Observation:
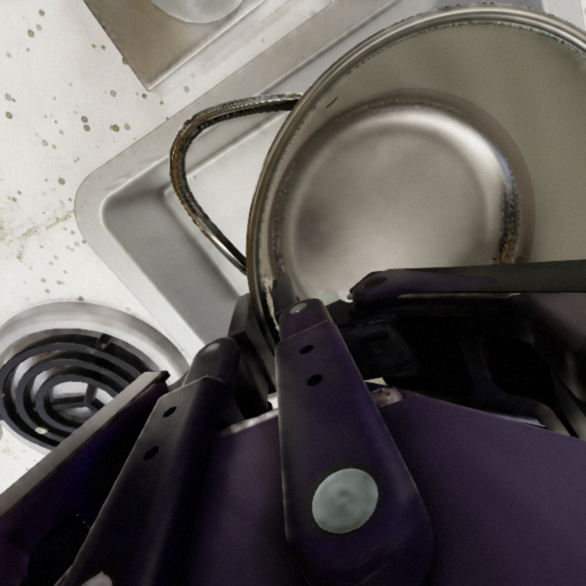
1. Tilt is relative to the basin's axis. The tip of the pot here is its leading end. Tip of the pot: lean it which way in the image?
Right
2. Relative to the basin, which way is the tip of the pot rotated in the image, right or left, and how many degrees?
Left, 3 degrees
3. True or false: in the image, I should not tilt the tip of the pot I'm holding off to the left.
True
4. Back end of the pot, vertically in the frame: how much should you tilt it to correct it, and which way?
13°, down
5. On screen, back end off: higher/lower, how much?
Higher, 13°
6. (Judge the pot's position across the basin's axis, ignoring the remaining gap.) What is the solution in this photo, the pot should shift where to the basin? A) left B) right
A
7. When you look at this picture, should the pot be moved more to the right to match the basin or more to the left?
left
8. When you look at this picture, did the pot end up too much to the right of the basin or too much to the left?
right
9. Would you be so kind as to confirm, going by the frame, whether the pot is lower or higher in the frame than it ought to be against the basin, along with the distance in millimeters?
Higher, 4.7 mm
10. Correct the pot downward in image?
Yes
